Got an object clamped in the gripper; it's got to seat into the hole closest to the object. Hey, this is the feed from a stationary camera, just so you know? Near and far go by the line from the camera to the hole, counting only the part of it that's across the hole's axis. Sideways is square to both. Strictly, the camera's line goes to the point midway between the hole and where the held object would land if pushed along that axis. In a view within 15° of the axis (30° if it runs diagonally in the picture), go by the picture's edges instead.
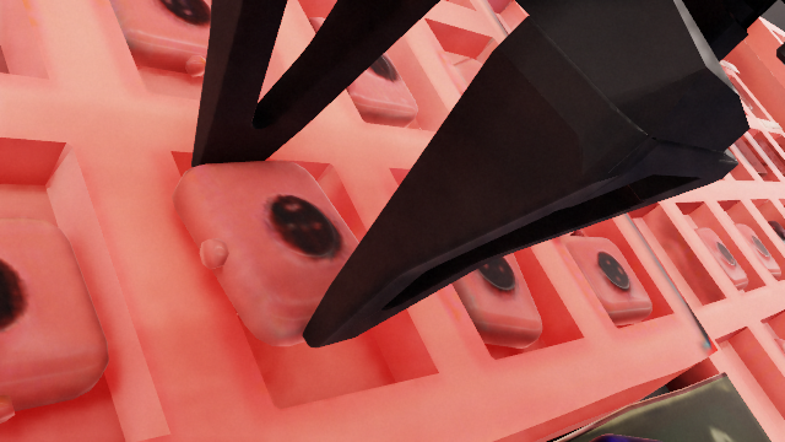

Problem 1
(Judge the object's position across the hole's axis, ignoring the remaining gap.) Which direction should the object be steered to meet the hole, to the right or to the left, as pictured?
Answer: It should be steered to the right.
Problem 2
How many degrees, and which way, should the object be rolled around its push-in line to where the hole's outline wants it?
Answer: 6.7° clockwise.
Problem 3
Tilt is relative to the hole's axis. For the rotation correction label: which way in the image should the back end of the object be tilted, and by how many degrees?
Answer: Right, 4.6°
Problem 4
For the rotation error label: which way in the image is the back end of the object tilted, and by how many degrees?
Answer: Left, 4.6°
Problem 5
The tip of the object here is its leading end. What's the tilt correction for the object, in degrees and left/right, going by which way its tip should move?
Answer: 4.6° left
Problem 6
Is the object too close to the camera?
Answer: Yes.
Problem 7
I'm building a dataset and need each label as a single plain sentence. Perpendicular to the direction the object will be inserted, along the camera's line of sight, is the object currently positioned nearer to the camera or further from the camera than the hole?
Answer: It is positioned nearer to the camera.
